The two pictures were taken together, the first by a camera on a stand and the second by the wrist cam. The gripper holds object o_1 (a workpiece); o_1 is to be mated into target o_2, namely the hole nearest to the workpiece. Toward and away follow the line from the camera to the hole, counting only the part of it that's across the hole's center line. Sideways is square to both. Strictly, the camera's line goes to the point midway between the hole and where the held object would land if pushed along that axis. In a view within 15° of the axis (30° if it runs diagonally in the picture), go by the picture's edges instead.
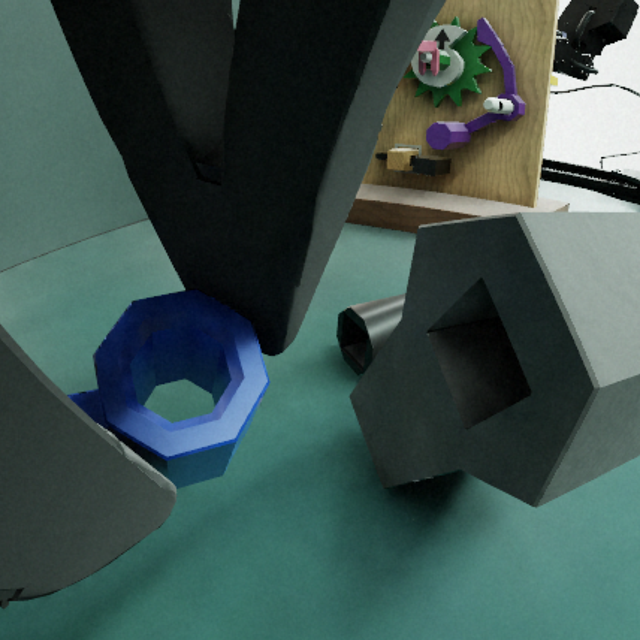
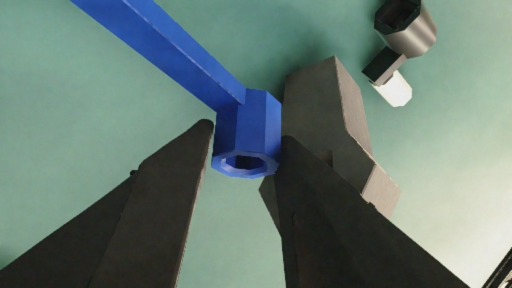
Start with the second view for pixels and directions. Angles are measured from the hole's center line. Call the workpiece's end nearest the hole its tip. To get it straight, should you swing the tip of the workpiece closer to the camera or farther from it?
closer
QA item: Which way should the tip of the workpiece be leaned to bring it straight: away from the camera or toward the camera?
The tip should be leaned 2° toward the camera.
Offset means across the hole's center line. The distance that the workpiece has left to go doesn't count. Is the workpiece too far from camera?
No
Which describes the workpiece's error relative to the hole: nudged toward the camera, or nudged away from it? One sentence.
It's nudged toward the camera.
